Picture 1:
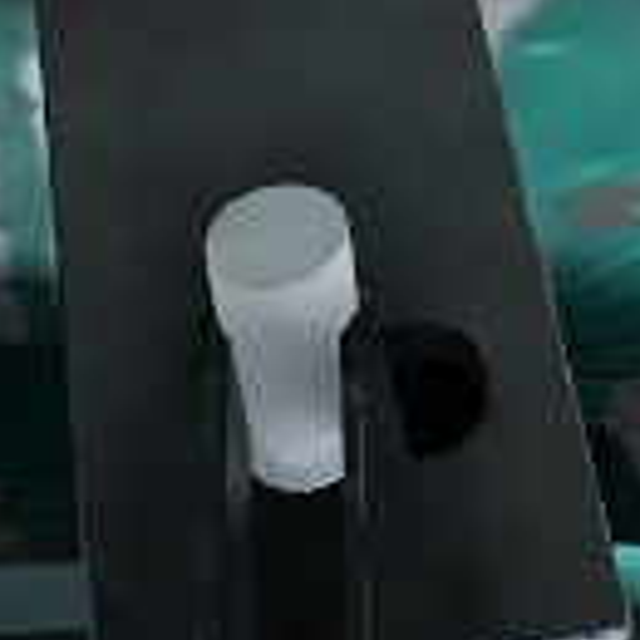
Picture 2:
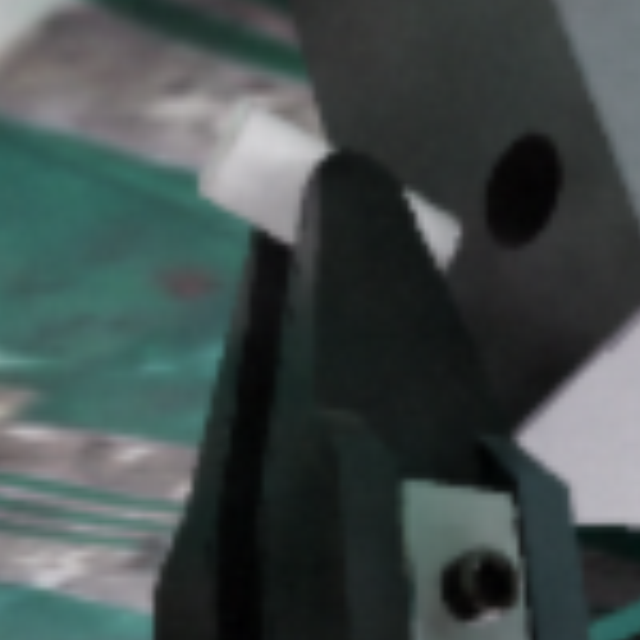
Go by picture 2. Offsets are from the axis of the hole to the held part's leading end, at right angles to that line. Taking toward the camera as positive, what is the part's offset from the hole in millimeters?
-4.0 mm
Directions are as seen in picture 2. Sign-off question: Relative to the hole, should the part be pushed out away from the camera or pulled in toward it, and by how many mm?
In toward the camera, 4.0 mm
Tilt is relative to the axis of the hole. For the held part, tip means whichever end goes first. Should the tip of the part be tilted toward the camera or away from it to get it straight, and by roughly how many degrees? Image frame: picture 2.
Away from the camera, 17°
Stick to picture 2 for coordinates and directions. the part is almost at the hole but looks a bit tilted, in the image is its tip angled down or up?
its tip is angled down.
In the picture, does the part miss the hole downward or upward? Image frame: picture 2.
It misses downward in the picture.
